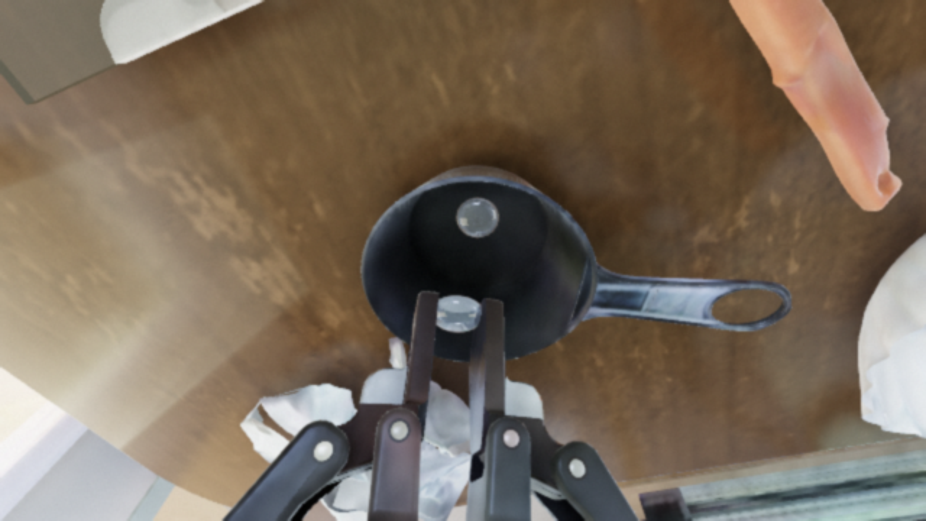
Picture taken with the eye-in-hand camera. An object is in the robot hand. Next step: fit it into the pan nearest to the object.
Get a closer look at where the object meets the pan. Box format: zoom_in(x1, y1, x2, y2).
zoom_in(250, 101, 670, 521)
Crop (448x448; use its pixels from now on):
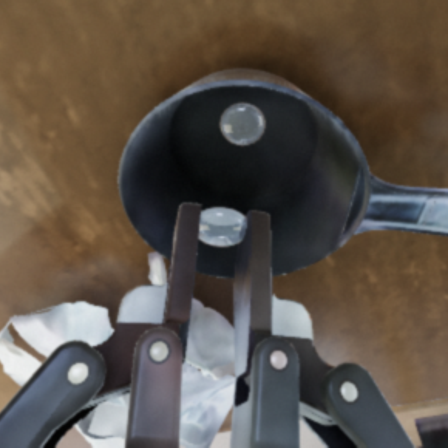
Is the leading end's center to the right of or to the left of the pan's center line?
left
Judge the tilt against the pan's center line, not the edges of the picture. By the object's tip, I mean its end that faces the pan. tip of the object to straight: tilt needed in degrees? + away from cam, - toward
+24°
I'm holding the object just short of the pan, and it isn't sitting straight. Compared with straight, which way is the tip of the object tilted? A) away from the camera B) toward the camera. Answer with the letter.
B
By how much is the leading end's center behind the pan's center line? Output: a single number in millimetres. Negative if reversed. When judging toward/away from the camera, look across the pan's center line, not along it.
-1
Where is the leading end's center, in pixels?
(221, 217)
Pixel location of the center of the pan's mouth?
(242, 194)
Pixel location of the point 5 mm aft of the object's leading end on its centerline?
(220, 231)
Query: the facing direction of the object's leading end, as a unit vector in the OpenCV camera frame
[0.05, -0.83, 0.55]
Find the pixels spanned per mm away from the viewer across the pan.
2.2
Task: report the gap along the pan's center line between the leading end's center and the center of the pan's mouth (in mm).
14 mm
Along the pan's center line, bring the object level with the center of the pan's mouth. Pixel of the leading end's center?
(223, 192)
